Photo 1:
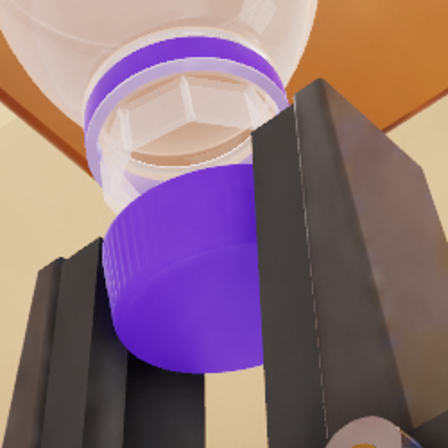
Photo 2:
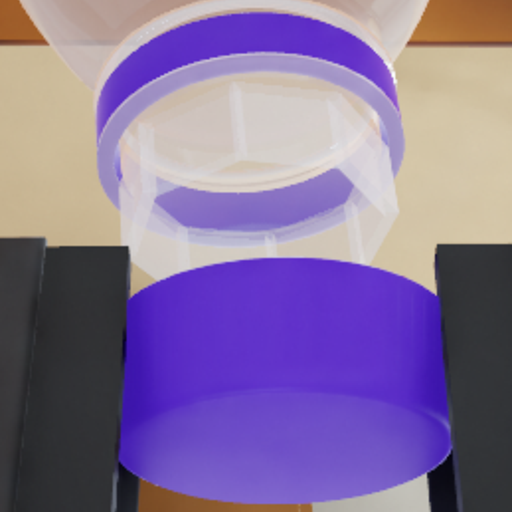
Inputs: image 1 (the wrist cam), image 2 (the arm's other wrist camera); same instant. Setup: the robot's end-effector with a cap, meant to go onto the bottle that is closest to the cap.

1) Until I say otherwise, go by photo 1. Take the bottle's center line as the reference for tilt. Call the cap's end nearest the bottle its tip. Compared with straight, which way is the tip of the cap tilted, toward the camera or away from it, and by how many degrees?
Toward the camera, 7°
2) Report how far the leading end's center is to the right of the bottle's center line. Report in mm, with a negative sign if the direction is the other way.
1.5
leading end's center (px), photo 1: [221, 238]
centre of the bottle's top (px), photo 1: [199, 184]
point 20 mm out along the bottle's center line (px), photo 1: [220, 291]
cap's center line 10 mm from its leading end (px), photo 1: [233, 301]
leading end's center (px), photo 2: [283, 334]
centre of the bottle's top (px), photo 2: [260, 233]
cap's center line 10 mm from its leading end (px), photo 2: [284, 434]
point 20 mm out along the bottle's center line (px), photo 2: [279, 416]
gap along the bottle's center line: 11.0 mm
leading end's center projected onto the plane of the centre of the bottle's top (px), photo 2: [272, 238]
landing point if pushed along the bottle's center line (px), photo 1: [210, 182]
